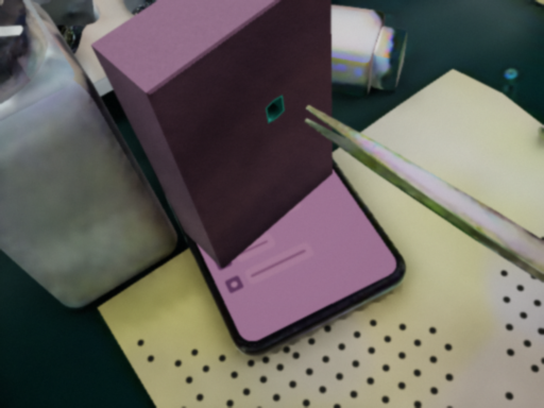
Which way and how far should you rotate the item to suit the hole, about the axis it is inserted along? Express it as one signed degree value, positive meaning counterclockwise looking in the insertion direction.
+12°
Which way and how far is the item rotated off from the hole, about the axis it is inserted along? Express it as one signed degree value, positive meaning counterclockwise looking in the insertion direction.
-12°
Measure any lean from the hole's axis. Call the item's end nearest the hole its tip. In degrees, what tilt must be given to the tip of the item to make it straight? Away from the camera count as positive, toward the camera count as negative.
+3°
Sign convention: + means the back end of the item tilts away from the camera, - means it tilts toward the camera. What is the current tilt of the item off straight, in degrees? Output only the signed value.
+3
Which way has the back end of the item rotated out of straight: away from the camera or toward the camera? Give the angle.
Away from the camera, 3°
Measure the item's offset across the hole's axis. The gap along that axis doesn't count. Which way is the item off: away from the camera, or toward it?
toward
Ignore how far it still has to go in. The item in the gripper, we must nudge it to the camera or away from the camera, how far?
Away from the camera, 4 mm.
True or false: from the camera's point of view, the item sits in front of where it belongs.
True
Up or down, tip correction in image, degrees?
Up 4°
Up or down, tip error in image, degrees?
Down 4°
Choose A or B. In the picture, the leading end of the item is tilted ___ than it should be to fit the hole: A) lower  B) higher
A
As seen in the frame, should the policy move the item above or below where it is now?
Below
